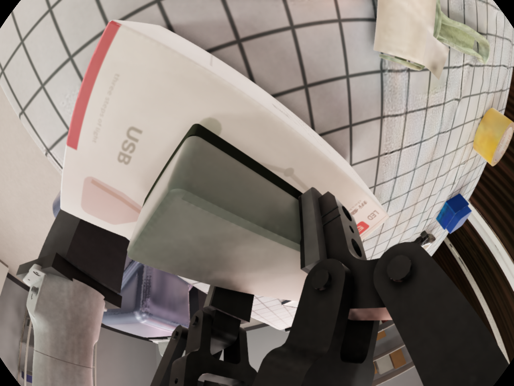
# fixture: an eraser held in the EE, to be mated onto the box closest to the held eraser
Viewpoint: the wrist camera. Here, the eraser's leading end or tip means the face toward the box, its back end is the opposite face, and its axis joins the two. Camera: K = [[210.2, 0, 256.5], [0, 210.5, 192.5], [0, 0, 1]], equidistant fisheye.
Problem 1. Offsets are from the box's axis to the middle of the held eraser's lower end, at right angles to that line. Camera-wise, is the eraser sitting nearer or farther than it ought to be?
nearer
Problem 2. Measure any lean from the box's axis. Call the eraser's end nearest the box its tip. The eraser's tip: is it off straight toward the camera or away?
Toward, by 2°.
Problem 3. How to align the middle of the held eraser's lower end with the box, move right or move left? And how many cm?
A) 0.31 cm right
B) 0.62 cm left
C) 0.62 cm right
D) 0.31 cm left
B
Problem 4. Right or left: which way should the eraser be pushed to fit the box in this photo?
It should be pushed to the left.
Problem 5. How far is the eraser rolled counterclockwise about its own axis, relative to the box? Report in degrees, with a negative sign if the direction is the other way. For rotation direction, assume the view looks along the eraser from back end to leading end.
-2
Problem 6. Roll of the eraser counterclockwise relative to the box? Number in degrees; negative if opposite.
-2
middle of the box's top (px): (256, 221)
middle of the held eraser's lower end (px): (268, 221)
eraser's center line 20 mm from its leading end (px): (272, 257)
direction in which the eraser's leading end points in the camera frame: [-0.07, -0.72, 0.70]
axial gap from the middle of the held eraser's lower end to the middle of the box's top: 0.77 cm
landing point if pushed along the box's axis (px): (265, 209)
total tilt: 8 deg
